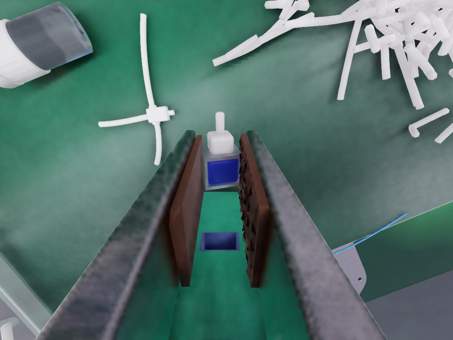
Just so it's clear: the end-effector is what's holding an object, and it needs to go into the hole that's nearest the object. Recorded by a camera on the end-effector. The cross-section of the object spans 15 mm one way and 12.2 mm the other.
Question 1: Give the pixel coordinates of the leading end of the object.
(220, 180)
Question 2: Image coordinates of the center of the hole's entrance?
(219, 240)
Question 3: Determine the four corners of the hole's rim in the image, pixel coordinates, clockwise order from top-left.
(204, 232), (236, 232), (237, 249), (201, 249)
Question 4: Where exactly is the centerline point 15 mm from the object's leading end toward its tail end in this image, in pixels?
(220, 148)
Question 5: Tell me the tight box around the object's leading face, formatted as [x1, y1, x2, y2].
[201, 171, 241, 190]
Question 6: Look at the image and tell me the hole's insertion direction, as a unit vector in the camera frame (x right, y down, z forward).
[-0.01, 0.96, 0.28]
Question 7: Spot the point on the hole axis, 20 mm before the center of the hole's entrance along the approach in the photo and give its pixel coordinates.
(219, 200)
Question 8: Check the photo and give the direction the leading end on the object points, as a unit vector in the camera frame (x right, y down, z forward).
[-0.01, 0.88, 0.48]
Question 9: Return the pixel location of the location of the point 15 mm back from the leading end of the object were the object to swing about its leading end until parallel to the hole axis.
(220, 145)
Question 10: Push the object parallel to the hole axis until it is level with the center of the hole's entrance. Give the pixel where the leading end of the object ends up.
(220, 238)
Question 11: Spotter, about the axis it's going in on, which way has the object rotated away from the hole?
Counterclockwise
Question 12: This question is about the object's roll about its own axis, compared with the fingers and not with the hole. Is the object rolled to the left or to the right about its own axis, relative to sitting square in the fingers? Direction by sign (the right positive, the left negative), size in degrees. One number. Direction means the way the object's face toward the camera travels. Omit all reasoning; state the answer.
15
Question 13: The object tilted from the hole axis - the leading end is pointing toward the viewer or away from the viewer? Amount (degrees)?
13 degrees away
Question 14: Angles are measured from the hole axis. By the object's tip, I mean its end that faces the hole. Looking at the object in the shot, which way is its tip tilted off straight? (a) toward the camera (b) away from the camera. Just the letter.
b
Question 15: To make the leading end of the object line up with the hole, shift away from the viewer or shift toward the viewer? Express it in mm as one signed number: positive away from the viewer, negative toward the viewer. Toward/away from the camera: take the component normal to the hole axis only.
-1.8
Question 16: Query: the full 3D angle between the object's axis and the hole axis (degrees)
13
